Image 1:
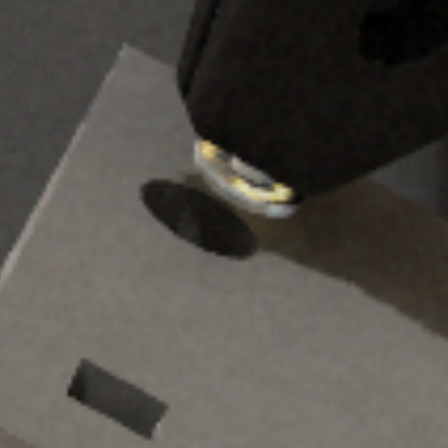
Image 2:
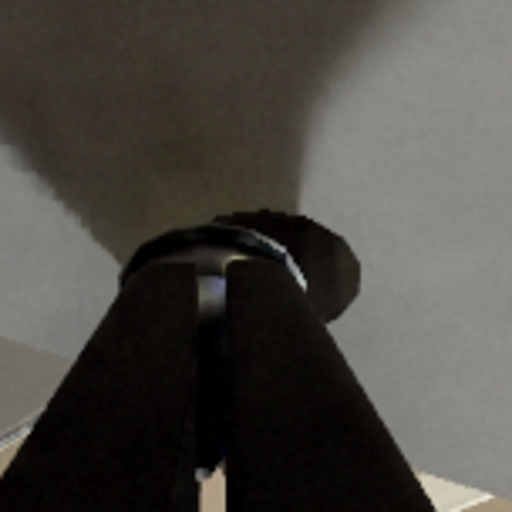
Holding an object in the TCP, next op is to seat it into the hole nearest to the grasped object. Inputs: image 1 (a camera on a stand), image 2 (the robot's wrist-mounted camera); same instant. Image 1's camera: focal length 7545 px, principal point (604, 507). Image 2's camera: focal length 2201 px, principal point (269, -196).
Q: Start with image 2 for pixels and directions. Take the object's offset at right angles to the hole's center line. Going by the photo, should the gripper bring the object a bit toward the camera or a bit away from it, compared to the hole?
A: A bit away from the camera, 3.3 mm.

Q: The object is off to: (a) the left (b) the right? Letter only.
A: a

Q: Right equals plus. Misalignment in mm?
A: -2.7 mm

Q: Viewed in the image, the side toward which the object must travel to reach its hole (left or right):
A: Right
